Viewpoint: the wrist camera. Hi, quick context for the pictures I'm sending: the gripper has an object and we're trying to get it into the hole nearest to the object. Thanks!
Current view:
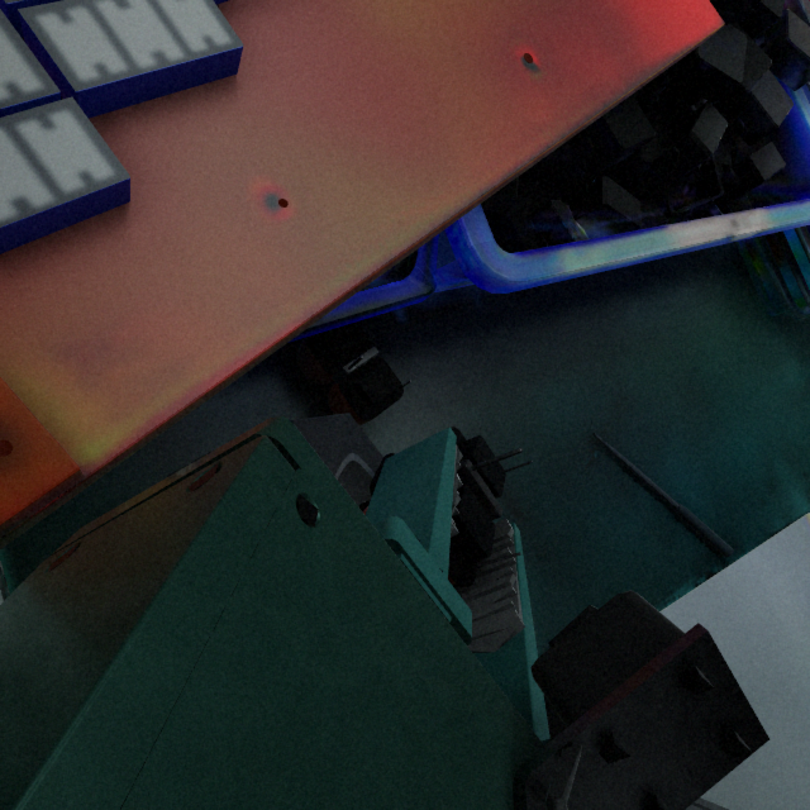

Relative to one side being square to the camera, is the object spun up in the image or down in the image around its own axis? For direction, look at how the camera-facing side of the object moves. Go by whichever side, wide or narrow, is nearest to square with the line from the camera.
down
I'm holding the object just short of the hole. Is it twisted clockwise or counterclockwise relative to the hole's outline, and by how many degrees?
Clockwise, 2 degrees.
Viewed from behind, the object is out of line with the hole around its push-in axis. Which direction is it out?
Clockwise
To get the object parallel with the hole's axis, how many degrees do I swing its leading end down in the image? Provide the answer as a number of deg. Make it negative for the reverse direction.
1
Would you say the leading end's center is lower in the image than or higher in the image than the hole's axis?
lower
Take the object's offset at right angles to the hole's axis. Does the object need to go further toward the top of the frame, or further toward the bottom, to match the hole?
Further toward the top
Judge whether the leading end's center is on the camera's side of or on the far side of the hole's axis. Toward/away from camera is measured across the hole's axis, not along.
far side
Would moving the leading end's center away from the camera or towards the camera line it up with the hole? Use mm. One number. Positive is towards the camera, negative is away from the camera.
3.0
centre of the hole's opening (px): [354, 532]
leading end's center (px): [389, 524]
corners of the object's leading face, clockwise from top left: [387, 449], [429, 506], [391, 614], [337, 549]
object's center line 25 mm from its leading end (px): [449, 503]
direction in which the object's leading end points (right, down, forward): [-0.79, 0.38, 0.48]
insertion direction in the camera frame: [-0.80, 0.39, 0.46]
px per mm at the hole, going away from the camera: 1.7
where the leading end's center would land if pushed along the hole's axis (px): [361, 535]
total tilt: 1°
